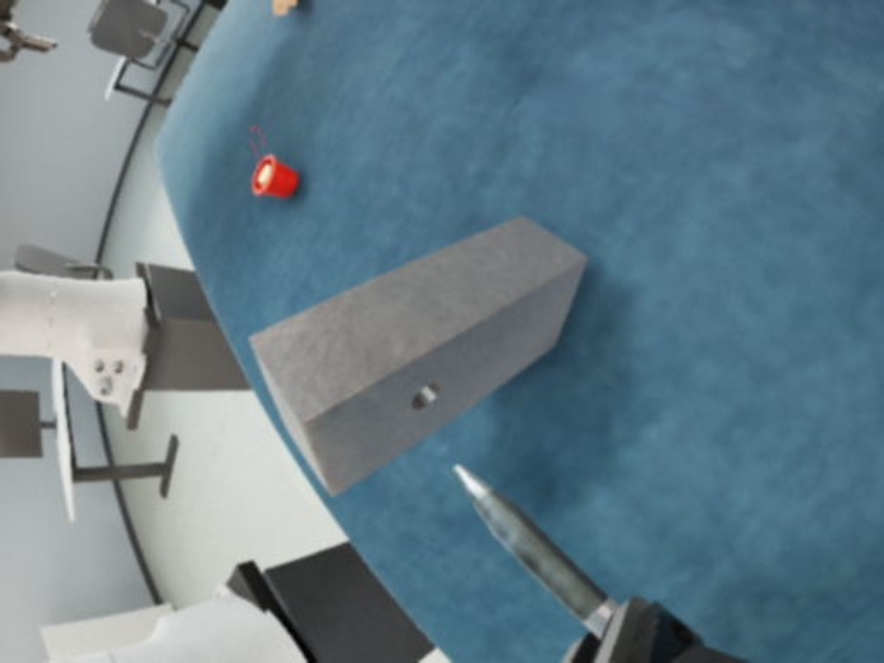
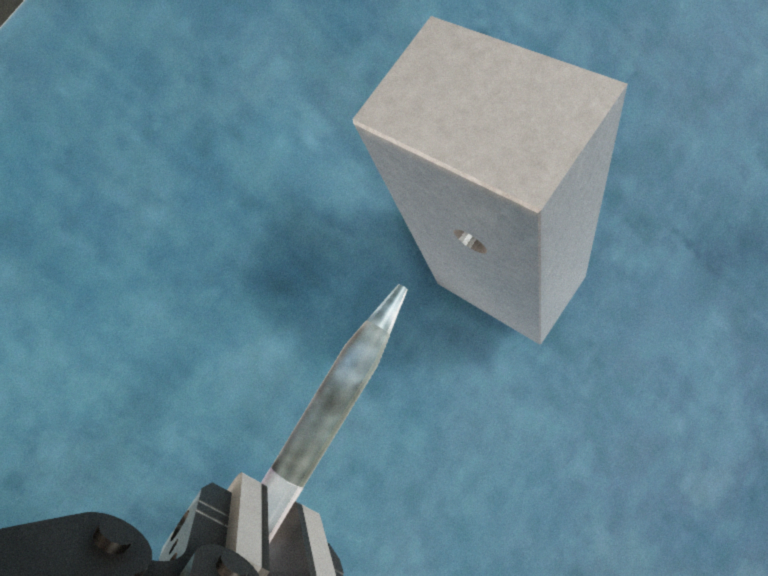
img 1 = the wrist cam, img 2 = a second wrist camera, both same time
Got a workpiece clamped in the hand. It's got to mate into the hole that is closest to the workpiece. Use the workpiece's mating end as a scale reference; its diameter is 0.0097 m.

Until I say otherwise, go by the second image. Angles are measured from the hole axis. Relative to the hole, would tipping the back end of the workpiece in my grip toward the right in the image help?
No

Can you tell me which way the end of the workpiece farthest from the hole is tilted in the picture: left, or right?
Right

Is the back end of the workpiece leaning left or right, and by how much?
Right, 4°

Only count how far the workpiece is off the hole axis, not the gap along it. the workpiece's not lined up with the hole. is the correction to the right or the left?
to the right

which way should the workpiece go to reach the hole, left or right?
right

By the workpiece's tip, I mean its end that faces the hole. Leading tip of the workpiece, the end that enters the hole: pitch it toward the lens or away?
Toward the lens

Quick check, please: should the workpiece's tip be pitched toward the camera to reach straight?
Yes

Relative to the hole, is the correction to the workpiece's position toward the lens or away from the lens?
Away from the lens
